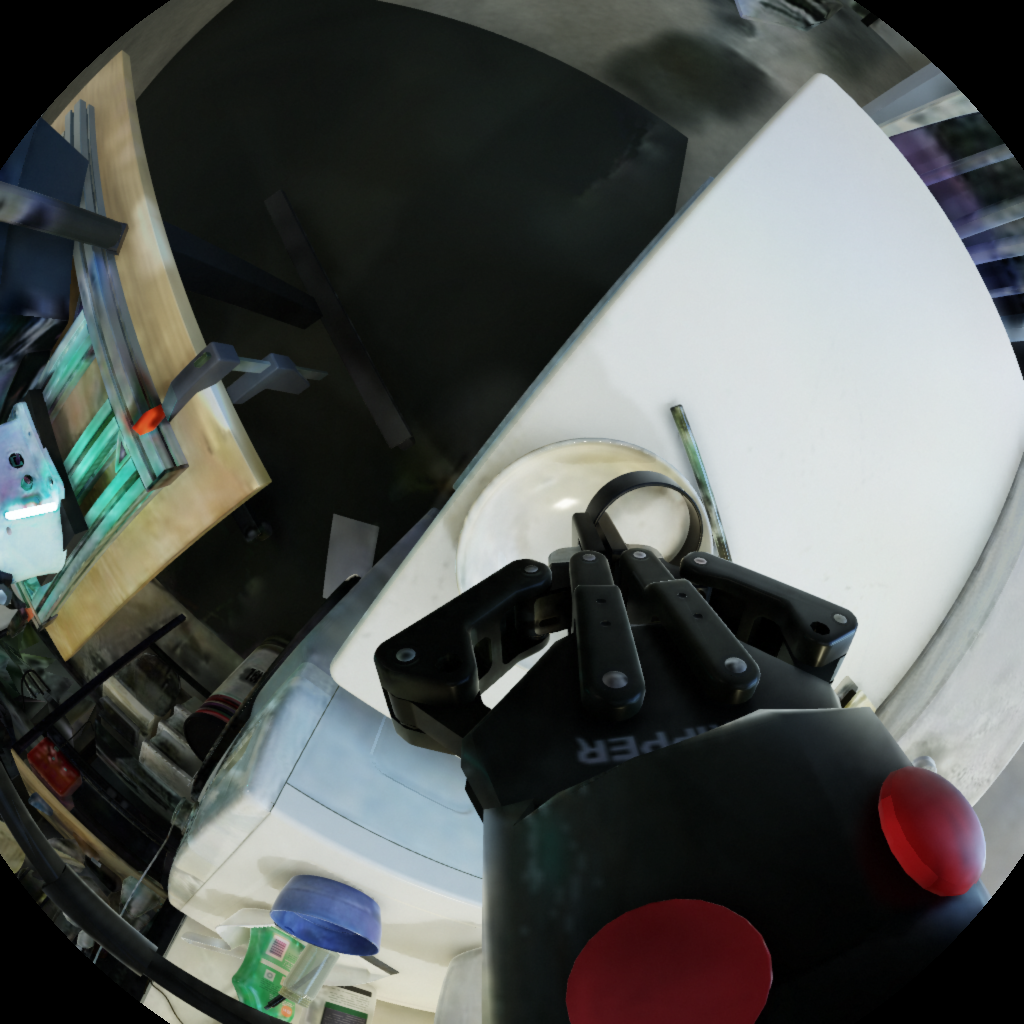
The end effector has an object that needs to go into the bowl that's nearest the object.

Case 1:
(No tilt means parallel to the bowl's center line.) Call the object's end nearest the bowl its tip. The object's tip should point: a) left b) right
b

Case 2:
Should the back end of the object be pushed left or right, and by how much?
Left, 2.2°

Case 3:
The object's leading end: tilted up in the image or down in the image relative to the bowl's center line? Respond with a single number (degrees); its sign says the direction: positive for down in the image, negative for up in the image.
-10.3

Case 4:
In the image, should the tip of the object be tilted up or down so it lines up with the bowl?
down

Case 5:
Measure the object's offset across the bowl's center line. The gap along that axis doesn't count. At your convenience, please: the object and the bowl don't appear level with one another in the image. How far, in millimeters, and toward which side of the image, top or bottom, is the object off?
Toward the top, 35 mm

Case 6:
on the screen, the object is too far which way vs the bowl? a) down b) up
b

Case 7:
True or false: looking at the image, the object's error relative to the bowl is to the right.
True

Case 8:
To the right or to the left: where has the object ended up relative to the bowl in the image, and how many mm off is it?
To the right, 13 mm
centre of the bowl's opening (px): [588, 574]
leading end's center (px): [637, 525]
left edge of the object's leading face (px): [580, 527]
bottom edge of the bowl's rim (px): [580, 679]
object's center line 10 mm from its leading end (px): [644, 536]
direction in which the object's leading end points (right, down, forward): [-0.05, -0.40, 0.91]
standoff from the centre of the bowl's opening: 33 mm
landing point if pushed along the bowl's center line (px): [618, 508]
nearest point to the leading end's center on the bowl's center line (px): [601, 601]
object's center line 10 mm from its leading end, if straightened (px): [644, 532]
